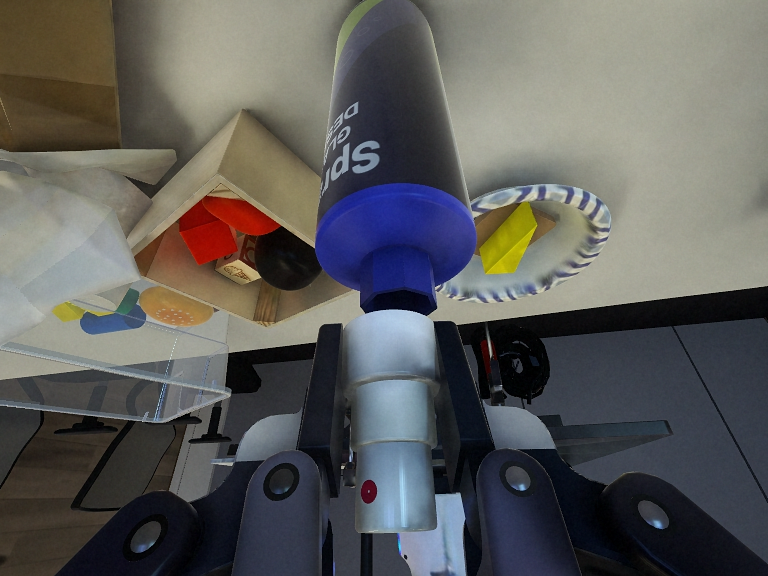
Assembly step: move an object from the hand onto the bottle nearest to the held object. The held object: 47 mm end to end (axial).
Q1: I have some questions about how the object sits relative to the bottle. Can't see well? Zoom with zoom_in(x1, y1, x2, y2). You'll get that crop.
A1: zoom_in(240, 176, 640, 576)
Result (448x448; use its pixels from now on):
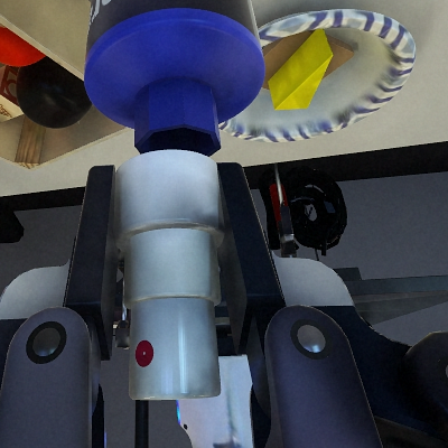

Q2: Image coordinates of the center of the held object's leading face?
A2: (167, 175)

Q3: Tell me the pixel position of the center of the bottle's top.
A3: (178, 147)

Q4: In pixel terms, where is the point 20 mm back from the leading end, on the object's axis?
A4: (171, 253)

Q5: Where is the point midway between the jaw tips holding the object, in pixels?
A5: (167, 192)

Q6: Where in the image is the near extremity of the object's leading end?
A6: (165, 148)

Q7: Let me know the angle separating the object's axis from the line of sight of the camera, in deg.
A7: 63.2

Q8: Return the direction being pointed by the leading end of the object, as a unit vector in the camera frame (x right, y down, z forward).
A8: [-0.03, -0.82, 0.57]

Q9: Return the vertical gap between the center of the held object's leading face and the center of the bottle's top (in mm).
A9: 4.9

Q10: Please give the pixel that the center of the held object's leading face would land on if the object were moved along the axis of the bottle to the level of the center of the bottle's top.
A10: (167, 158)

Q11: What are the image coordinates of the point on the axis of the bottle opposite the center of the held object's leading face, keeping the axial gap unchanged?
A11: (179, 164)

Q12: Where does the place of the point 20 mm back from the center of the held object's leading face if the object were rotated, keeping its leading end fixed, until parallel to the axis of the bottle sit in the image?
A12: (170, 253)

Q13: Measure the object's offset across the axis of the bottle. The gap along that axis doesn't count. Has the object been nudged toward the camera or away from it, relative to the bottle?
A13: Away from it

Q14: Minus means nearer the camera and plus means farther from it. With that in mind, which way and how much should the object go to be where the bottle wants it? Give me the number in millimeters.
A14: -6.0 mm

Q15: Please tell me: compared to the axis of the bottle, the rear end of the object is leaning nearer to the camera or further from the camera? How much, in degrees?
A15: 2.1 degrees nearer

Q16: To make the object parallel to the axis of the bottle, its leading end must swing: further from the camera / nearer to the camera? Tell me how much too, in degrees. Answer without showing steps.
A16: 2.1 degrees nearer

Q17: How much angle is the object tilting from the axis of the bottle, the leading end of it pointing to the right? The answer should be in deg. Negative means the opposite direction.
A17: -0.8

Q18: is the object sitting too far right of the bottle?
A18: no

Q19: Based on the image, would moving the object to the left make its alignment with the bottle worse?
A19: Yes
